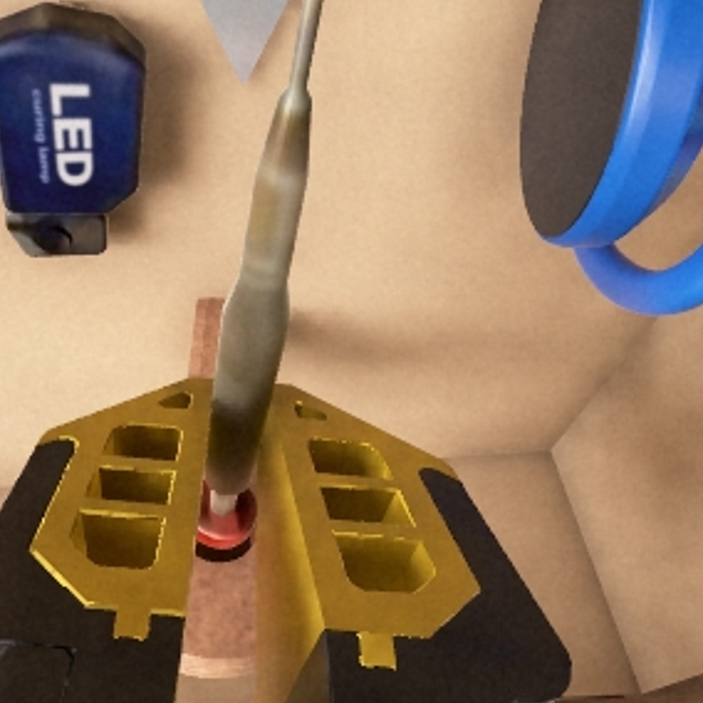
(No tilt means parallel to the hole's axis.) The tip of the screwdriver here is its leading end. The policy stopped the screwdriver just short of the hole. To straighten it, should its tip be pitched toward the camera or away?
Its tip should be pitched away from the camera.
